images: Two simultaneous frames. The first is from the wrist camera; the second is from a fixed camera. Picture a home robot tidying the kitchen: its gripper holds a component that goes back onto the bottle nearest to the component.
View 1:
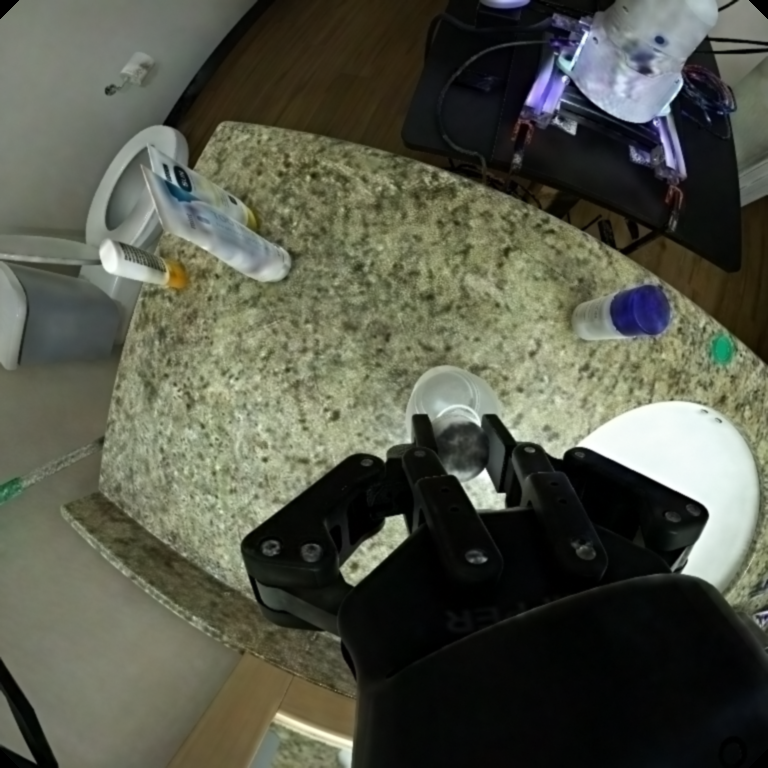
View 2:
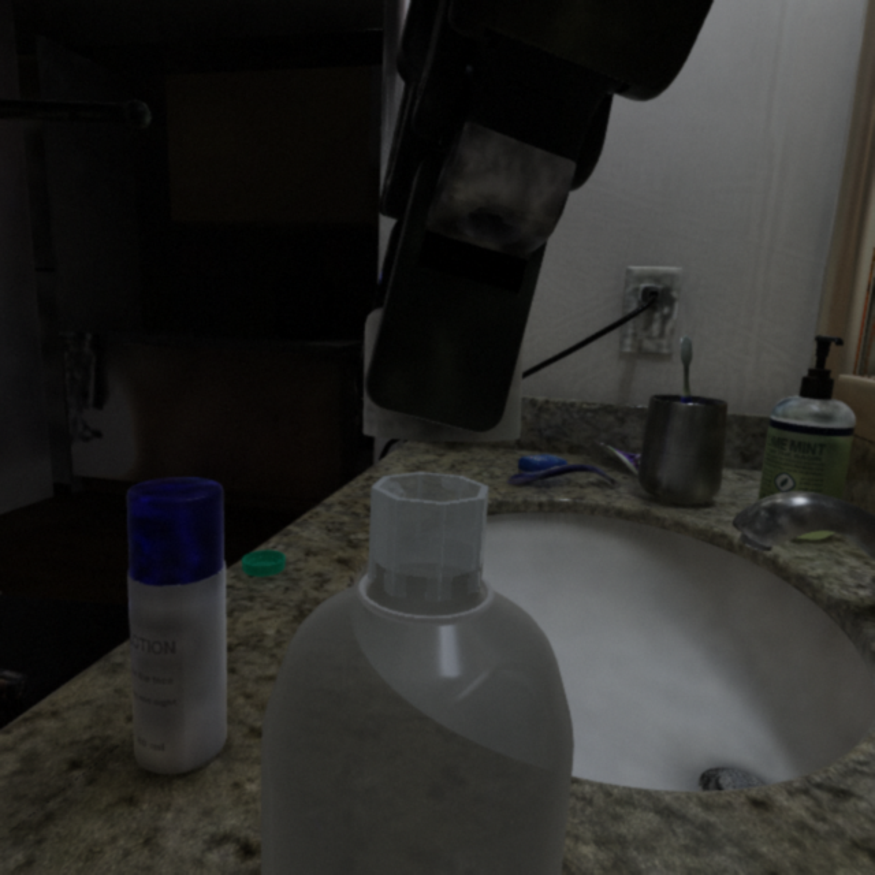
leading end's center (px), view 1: [451, 441]
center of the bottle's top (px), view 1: [460, 436]
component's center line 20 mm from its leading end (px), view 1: [459, 452]
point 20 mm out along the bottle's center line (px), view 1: [464, 445]
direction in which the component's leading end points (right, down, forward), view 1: [0.01, -0.08, 1.00]
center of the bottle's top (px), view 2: [431, 486]
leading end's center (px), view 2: [441, 434]
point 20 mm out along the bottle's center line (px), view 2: [435, 383]
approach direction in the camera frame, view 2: [-0.04, 0.98, 0.20]
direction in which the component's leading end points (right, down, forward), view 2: [-0.03, 1.00, 0.08]
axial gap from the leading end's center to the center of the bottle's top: 11.3 mm
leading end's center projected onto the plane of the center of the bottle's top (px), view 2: [439, 494]
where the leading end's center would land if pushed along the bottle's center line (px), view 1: [450, 436]

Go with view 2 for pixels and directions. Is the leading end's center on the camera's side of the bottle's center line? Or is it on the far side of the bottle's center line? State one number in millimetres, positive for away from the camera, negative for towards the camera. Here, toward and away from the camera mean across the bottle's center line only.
-5.2

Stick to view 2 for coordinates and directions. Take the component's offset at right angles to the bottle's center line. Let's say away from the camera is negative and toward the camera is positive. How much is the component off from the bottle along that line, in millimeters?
+5.2 mm

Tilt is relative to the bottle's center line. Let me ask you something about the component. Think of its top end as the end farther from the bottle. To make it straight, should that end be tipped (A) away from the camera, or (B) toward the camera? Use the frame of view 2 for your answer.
B
